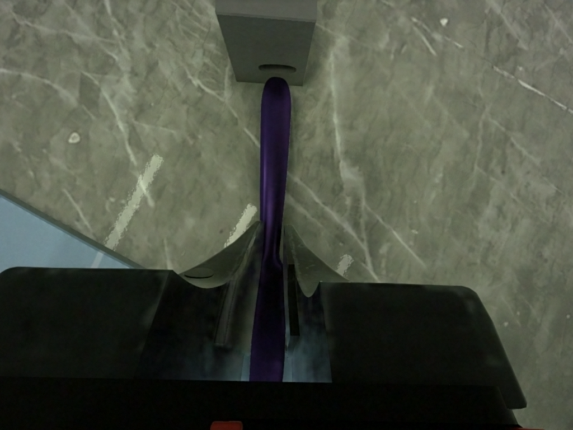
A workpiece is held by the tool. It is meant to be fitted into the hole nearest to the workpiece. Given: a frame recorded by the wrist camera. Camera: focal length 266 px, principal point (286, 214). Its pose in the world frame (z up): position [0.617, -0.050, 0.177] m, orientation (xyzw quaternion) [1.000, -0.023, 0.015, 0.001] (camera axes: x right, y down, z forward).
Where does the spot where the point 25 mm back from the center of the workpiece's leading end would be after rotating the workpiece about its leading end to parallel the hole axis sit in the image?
(274, 121)
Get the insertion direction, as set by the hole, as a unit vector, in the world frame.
[0.10, 1.00, 0.00]
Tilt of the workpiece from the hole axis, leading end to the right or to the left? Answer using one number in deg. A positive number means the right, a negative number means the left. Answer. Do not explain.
-1
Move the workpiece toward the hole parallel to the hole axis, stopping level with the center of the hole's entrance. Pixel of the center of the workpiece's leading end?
(277, 64)
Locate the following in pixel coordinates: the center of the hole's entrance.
(277, 68)
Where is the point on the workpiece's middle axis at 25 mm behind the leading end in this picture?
(274, 120)
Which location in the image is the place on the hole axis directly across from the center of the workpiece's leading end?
(276, 81)
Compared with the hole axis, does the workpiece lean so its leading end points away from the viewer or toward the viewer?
Away
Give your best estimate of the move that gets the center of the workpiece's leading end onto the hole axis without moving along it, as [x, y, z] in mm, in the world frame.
[-0.1, 0.0, -4.5]
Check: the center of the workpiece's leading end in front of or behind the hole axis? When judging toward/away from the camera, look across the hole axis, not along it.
In front
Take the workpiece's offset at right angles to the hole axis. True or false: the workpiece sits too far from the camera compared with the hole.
False
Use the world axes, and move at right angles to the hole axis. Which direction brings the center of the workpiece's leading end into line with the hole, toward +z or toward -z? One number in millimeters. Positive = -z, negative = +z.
+4.5
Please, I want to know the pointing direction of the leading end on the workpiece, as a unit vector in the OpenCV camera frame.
[0.04, -1.00, 0.03]
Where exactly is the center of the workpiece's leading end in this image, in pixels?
(276, 77)
